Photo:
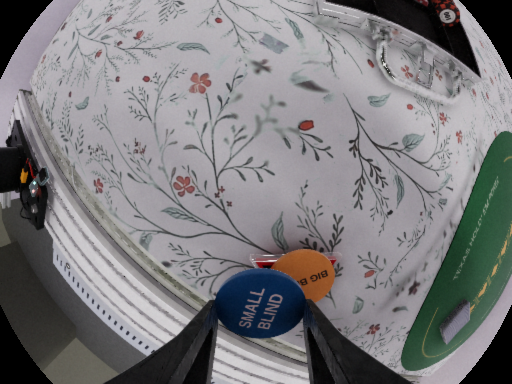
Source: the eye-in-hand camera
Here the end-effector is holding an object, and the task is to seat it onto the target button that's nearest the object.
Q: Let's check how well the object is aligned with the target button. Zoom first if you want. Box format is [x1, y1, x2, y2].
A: [140, 124, 400, 384]
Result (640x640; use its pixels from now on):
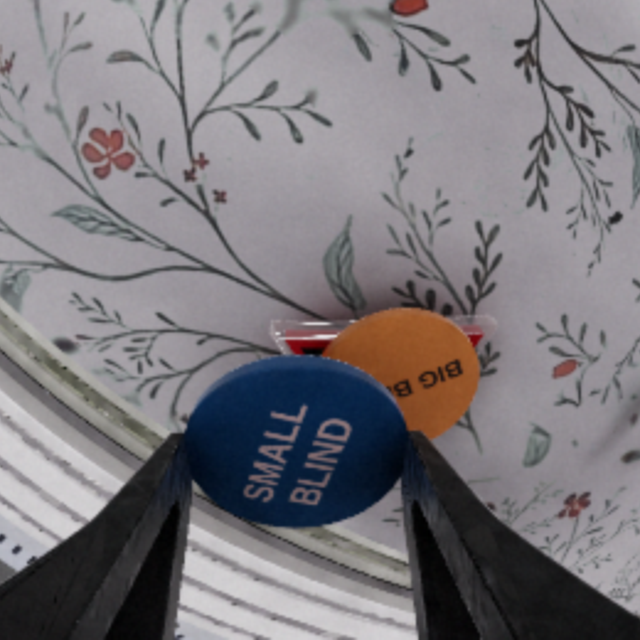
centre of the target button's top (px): x=399, y=390
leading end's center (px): x=296, y=444
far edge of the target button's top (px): x=404, y=450
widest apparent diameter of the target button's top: 170 px
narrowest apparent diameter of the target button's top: 131 px
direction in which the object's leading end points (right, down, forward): [0.02, -0.12, 0.99]
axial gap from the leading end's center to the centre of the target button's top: 30 mm
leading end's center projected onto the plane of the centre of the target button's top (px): x=298, y=374

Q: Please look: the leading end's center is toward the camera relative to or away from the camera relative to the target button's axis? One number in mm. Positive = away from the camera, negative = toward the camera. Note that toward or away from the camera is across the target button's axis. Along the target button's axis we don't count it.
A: -11

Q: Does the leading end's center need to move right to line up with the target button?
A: yes

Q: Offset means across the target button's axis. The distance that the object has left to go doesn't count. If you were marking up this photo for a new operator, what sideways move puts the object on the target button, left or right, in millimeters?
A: Right, 27 mm
